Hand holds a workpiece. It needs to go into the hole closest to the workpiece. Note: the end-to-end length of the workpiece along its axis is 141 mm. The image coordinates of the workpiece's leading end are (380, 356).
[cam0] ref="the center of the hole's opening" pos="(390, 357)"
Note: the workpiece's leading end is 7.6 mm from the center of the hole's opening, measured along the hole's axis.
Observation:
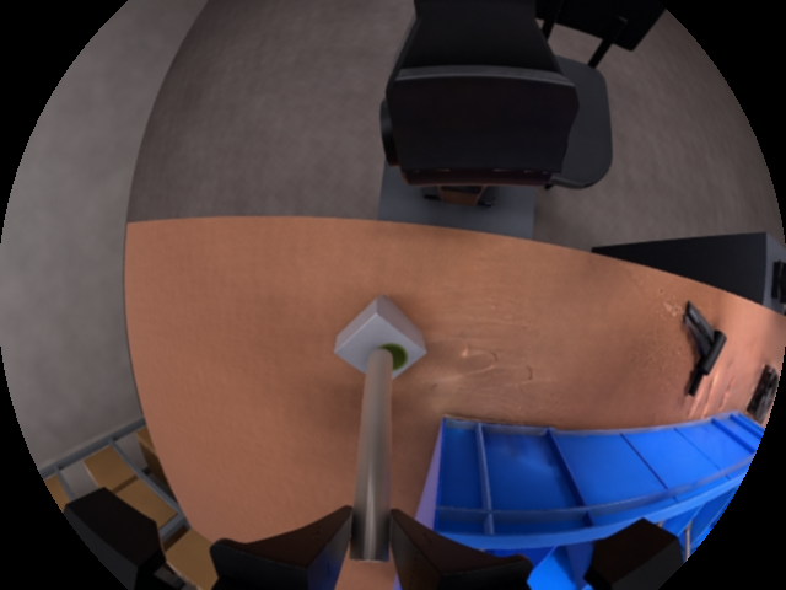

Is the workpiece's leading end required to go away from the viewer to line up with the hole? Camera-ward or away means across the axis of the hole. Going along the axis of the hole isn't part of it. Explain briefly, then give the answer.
Leading end at (380, 356), hole at (390, 357)
Gap along the axis ≈ 7.6 mm
Pushed straight in, it lands at (380, 350)
Its miss has a component of 8.4 px toward the viewer
Scale that way ≈ 1.0 px/mm
Offset = 8.4 / 1.0 = 8.4 mm
=> yes

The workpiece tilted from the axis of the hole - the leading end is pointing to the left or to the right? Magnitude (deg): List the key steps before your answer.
Leading end at (380, 356)
50 mm back along its center line: (377, 412)
If it were straight, that would be at (383, 406)
The difference has a component of 6.6 px to the left
At about 1.63 px/mm, that's 6.6 / 1.63 = 4.0 mm
Its tail end leans asin(4.0 / 50) = 5° that way, so its leading end points to the right
=> right, 5°

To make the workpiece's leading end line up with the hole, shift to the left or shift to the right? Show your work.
Leading end at (380, 356), hole at (390, 357)
Gap along the axis ≈ 7.6 mm
Pushed straight in, it lands at (380, 350)
Its miss has a component of 9.6 px to the left
Scale that way ≈ 1.28 px/mm
Offset = 9.6 / 1.28 = 7.5 mm
=> right

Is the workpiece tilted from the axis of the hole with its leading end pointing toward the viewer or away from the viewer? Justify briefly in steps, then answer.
If it were straight, the workpiece would be seen about 39° from end-on
It's seen about 45° from end-on
Its tail end leans 45 - 39 = 6° away from the viewer, so its leading end points toward the viewer
=> toward

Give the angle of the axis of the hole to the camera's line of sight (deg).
39°

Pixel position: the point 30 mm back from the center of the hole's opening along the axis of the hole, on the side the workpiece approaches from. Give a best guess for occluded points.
(393, 384)

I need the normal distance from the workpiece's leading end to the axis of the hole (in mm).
11.3 mm
